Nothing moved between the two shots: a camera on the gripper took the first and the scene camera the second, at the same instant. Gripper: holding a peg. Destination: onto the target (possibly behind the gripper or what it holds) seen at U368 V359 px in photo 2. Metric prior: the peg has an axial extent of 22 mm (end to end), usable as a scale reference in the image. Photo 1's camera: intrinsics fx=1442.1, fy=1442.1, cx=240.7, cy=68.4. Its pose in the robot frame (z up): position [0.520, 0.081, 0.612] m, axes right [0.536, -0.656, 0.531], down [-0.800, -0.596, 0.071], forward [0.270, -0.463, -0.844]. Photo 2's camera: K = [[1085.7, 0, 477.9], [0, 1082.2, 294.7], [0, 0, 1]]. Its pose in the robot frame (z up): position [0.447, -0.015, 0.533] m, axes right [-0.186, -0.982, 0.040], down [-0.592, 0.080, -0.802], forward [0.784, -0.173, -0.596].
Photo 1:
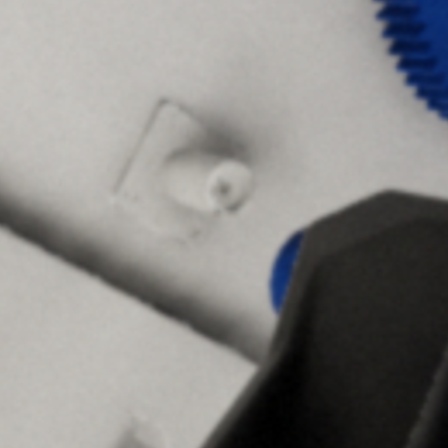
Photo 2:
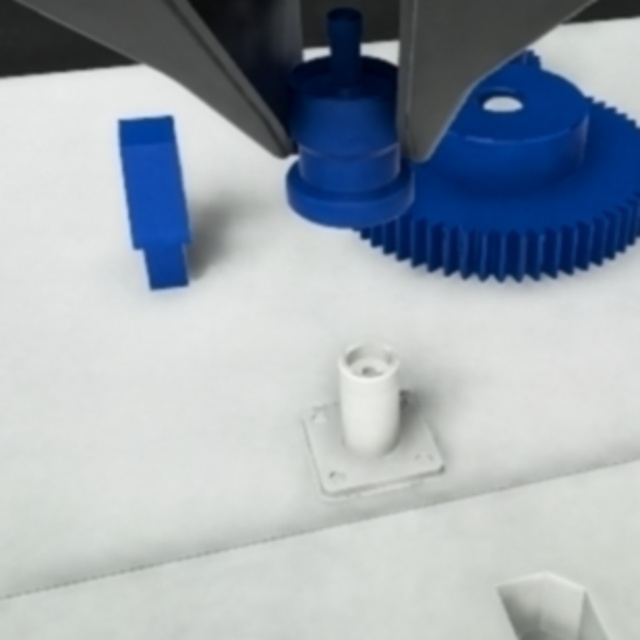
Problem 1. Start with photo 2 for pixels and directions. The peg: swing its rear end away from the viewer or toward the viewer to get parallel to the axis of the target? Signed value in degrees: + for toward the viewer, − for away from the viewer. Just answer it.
+2
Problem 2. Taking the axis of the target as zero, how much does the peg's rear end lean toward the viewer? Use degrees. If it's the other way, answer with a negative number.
-2
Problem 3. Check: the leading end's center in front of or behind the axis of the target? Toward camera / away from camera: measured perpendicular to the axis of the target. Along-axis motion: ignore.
In front
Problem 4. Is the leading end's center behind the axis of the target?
No
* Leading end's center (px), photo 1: (314, 279)
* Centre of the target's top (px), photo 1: (233, 189)
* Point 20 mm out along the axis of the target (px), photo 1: (312, 210)
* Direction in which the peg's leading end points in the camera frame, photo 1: [-0.55, -0.04, 0.83]
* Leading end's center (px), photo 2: (350, 198)
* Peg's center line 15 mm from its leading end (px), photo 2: (346, 73)
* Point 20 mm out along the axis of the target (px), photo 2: (365, 238)
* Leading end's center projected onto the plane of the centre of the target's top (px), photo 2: (358, 408)
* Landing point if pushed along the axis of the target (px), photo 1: (185, 235)
